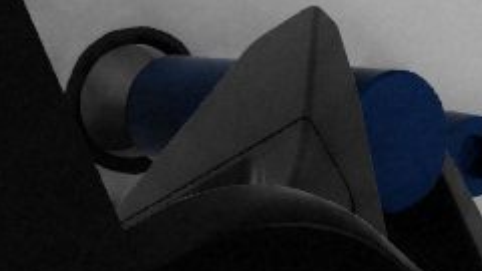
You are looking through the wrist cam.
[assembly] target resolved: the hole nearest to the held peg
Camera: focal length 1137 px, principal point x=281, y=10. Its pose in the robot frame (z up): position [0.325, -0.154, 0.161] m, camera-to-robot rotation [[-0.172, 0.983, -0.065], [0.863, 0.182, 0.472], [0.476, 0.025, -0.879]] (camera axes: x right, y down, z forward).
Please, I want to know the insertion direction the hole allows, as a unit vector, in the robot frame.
[0.00, 0.00, -1.00]

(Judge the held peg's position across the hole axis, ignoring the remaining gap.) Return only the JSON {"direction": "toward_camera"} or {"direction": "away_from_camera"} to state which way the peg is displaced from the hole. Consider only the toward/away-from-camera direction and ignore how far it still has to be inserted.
{"direction": "away_from_camera"}

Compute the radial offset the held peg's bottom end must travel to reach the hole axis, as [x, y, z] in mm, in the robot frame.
[-0.1, -3.8, 0.0]

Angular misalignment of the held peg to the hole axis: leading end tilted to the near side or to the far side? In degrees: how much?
near side, 7 deg

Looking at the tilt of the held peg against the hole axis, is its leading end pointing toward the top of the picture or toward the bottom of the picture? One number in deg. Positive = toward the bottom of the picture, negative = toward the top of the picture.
+3

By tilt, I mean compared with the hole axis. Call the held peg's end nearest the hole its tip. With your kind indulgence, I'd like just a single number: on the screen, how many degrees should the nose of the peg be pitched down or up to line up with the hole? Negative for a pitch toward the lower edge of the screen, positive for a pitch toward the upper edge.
+3°
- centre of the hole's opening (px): x=135, y=101
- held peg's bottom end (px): x=171, y=109
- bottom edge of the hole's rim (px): x=120, y=157
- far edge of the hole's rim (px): x=186, y=114
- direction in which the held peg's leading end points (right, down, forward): [-0.59, 0.00, 0.81]
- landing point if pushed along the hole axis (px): x=159, y=105
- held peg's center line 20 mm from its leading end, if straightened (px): x=231, y=124
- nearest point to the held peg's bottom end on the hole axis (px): x=147, y=104
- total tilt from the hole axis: 8 deg
